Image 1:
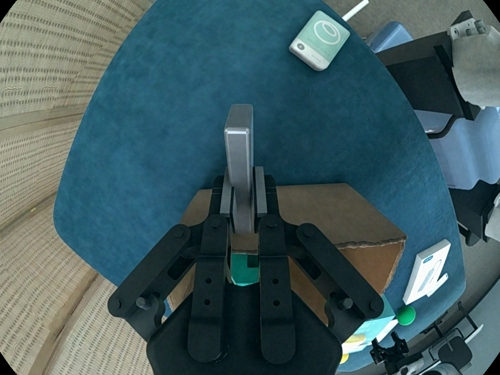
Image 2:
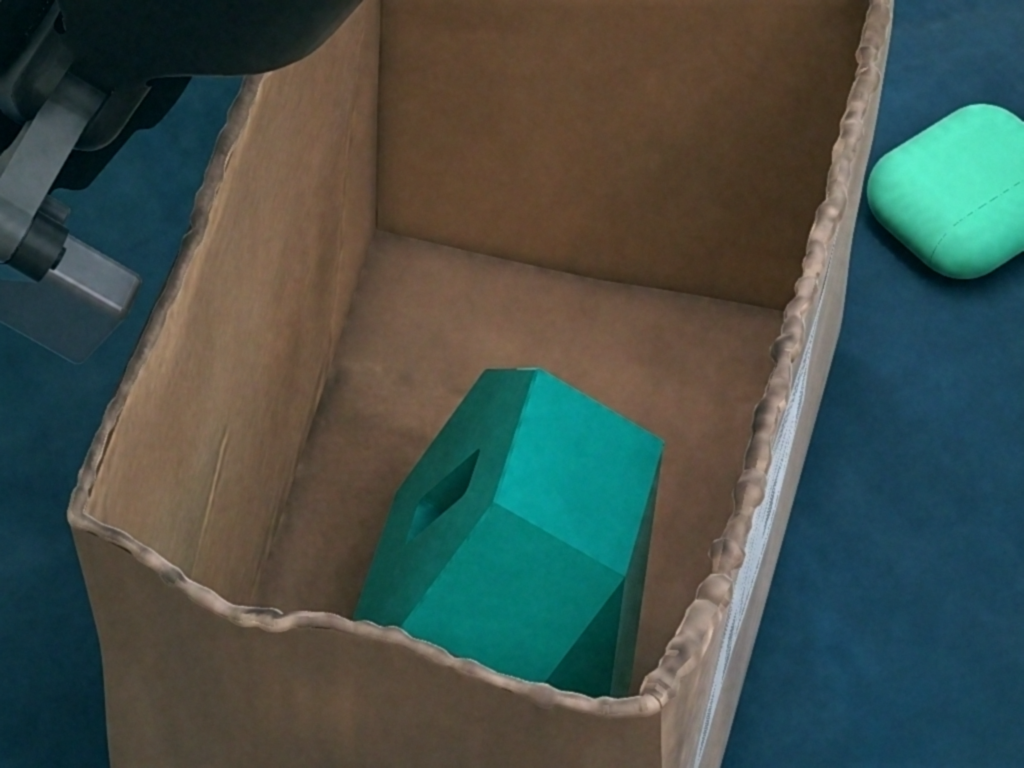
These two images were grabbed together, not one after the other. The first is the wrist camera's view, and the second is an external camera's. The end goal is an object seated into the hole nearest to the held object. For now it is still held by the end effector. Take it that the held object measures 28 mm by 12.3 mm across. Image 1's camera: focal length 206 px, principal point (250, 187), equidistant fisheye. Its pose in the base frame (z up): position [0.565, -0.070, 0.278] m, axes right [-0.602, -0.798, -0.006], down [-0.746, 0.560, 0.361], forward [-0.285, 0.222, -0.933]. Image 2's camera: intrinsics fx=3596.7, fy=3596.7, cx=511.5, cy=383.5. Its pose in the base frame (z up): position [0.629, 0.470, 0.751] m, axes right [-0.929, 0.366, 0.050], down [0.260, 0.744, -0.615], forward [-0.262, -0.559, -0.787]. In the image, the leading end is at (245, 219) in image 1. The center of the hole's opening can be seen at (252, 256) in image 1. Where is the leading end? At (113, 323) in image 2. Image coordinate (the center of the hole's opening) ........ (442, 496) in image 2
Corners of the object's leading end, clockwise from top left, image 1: (239, 205), (253, 206), (251, 234), (236, 233)
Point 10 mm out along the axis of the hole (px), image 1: (252, 252)
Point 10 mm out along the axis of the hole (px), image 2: (405, 475)
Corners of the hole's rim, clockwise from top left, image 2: (419, 499), (481, 445), (466, 493), (403, 546)
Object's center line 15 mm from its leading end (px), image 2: (54, 289)
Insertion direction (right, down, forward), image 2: [0.83, 0.48, 0.27]
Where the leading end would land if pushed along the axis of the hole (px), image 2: (441, 509)
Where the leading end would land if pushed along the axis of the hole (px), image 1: (248, 257)
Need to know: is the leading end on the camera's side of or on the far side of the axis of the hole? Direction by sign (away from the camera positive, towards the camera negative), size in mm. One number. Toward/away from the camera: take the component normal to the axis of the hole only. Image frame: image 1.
-2.1
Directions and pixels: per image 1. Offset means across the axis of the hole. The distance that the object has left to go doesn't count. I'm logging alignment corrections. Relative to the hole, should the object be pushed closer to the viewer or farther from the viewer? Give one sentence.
It should be pushed farther from the viewer.
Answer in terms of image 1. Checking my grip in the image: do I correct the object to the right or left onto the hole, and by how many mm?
Right, 5.2 mm
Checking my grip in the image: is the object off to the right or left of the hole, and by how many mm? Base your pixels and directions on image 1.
Left, 5.2 mm
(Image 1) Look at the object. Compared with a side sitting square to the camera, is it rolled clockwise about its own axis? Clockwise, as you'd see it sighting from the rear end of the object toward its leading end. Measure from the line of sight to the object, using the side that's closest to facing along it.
Yes
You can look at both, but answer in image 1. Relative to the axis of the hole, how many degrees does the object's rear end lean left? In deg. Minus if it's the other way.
-1
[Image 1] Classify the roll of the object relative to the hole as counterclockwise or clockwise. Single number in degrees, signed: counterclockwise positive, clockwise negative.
-3
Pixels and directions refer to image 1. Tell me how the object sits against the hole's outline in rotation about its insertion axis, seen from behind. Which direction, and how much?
Clockwise, 3 degrees
